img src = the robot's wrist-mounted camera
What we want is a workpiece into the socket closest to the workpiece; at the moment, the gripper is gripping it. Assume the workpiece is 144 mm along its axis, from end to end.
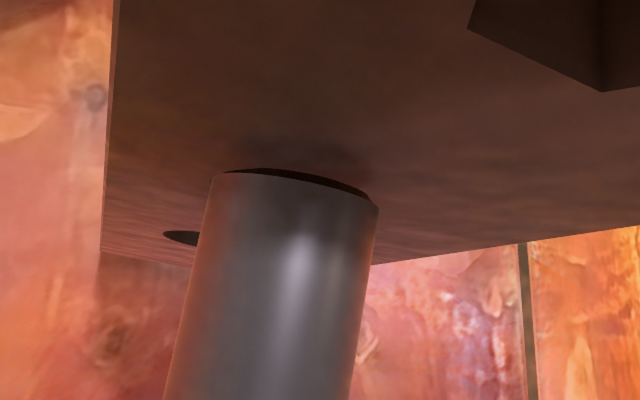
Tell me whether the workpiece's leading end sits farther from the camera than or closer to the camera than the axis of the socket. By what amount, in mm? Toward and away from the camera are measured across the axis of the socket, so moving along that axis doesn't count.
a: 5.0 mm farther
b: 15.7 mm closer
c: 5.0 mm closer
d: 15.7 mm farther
b
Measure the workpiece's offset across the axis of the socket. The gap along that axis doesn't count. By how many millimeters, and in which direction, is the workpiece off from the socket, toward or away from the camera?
15.7 mm toward the camera
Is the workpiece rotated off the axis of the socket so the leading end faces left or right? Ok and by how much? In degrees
2.1° right
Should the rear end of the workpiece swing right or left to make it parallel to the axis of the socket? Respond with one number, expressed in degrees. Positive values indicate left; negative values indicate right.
-2.1
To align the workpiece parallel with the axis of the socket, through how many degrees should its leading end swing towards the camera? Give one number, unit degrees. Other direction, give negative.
-6.3
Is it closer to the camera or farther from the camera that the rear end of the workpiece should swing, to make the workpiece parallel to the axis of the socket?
closer
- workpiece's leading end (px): (296, 196)
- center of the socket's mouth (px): (292, 198)
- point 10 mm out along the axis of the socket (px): (283, 256)
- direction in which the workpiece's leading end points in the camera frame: [0.18, -0.97, 0.17]
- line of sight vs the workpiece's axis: 80.2°
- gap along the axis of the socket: 4.1 mm
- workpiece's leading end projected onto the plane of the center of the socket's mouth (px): (300, 168)
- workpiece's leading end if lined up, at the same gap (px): (289, 222)
